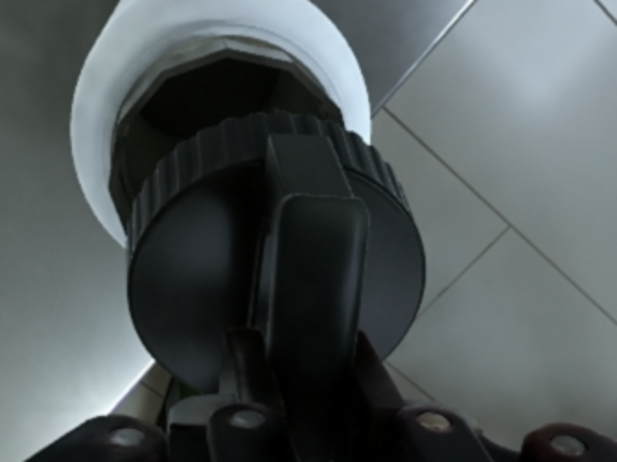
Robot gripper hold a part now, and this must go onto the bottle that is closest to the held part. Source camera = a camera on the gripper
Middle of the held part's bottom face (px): [266, 246]
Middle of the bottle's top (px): [231, 181]
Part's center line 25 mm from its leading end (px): [278, 304]
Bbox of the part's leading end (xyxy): [126, 111, 408, 354]
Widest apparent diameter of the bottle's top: 248 px
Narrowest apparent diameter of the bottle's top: 237 px
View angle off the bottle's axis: 16 degrees
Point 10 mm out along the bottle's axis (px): [234, 192]
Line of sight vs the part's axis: 32 degrees
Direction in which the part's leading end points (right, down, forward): [-0.04, -0.64, 0.76]
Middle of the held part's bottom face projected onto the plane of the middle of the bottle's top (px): [261, 229]
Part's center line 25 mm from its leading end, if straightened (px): [279, 284]
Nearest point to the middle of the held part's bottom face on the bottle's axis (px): [235, 195]
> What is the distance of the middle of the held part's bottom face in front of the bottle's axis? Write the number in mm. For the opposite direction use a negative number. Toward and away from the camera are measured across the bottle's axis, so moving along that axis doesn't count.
-14
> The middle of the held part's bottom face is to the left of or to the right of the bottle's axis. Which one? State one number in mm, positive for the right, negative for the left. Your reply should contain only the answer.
4
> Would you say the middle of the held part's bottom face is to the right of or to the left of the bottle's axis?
Right
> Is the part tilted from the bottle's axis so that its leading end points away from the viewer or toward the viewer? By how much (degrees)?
Toward, 11 degrees
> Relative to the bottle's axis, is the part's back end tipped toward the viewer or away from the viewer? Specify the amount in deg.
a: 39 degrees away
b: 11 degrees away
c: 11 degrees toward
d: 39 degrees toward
b
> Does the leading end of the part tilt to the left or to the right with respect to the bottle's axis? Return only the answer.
Right
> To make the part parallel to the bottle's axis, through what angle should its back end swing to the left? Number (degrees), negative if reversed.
-3
